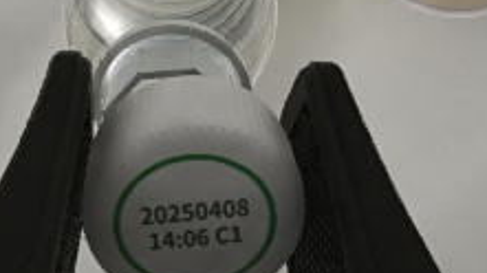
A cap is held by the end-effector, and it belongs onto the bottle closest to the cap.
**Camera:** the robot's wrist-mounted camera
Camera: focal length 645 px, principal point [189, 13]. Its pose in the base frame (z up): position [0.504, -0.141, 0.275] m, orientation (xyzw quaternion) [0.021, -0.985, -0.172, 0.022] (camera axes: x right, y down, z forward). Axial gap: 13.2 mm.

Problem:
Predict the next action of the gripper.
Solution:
Shift the cap 2.7 mm left and 2.3 mm away from the camera. Then slide it straight on.
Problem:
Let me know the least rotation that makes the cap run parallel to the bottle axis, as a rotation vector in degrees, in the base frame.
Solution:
[1, 1, 0]
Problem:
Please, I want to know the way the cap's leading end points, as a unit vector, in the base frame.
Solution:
[0.01, -0.01, -1.00]
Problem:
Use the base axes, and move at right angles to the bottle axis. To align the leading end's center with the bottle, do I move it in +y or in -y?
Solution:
+y
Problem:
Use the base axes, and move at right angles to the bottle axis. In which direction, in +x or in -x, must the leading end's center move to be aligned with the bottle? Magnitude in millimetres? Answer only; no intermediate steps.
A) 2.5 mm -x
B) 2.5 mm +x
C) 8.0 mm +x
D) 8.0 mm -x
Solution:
B
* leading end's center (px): [190, 164]
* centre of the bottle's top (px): [172, 134]
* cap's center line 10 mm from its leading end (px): [193, 204]
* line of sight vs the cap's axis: 34°
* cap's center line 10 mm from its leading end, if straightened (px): [192, 203]
